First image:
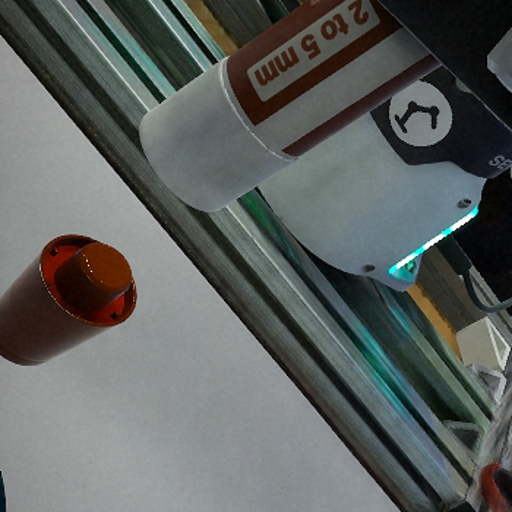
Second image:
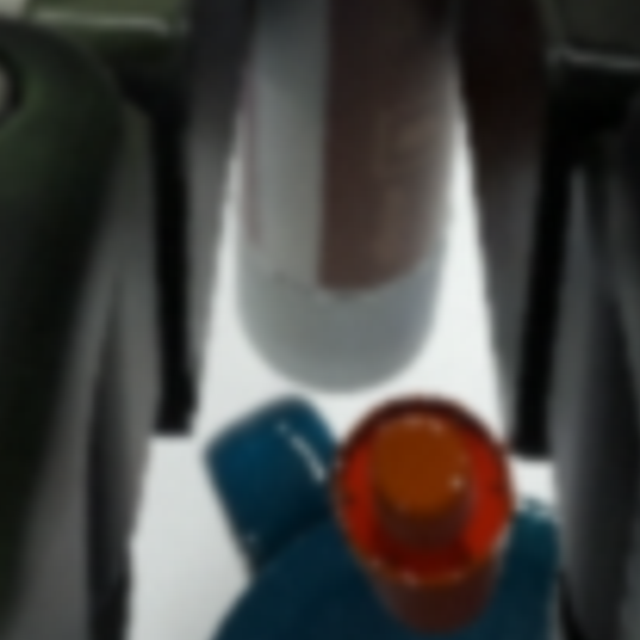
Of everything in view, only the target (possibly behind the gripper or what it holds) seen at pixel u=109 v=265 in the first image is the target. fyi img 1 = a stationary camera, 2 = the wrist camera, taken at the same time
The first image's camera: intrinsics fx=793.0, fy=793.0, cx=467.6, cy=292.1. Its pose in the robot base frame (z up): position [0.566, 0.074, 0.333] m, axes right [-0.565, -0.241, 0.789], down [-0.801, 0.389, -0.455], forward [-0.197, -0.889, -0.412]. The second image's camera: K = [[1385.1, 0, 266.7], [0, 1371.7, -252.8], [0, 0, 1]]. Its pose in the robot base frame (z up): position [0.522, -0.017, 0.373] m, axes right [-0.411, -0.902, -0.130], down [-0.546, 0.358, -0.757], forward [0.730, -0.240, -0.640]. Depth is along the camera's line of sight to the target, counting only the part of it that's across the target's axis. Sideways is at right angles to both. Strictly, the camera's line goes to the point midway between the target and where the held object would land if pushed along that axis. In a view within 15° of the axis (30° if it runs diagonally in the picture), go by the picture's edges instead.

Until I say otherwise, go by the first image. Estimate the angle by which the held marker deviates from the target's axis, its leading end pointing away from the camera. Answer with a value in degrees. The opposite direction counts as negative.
-6

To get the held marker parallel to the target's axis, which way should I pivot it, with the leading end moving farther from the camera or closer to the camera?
farther

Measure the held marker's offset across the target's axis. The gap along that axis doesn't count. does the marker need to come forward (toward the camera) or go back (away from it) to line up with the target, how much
back, 3.0 mm

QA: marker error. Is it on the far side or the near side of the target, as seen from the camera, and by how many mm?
Near side, 3.0 mm

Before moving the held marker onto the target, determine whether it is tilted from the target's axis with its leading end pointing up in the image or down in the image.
up

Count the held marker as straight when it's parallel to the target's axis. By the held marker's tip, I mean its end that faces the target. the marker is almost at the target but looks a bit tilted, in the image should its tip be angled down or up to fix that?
its tip should be angled down.
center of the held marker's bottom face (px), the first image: (184, 162)
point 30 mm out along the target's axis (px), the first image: (220, 179)
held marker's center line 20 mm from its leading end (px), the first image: (281, 96)
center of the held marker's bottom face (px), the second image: (336, 295)
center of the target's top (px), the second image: (419, 462)
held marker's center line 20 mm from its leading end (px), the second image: (342, 172)
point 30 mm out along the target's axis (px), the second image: (398, 318)
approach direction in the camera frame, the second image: [0.13, 0.76, 0.64]
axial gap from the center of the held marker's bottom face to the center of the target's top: 29.0 mm
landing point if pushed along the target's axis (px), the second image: (363, 435)
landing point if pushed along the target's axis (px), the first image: (76, 250)
